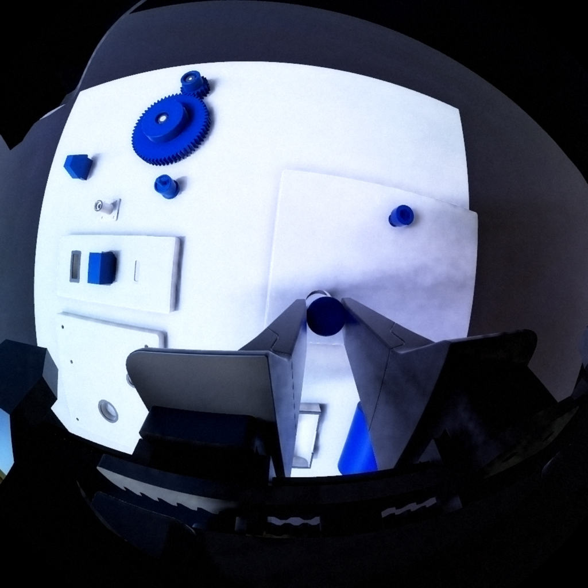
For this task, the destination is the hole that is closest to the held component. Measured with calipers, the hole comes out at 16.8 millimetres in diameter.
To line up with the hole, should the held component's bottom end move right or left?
Right
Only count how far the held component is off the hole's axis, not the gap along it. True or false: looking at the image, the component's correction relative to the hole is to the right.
True
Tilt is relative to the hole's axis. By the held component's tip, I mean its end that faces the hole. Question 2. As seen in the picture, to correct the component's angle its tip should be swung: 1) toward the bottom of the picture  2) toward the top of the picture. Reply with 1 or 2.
2
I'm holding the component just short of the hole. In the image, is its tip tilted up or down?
Down
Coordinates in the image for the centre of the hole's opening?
[319, 304]
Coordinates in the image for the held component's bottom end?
[317, 307]
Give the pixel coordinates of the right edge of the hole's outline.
[333, 303]
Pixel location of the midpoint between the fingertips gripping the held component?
[320, 309]
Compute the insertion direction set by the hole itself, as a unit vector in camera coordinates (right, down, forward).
[-0.05, -0.08, 1.00]
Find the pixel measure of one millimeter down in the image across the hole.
1.7
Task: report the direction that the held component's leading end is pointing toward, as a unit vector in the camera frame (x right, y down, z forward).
[0.02, -0.03, 1.00]
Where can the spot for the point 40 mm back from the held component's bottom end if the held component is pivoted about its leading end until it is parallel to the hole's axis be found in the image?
[331, 319]
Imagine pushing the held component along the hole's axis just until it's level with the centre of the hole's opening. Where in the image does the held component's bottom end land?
[316, 306]
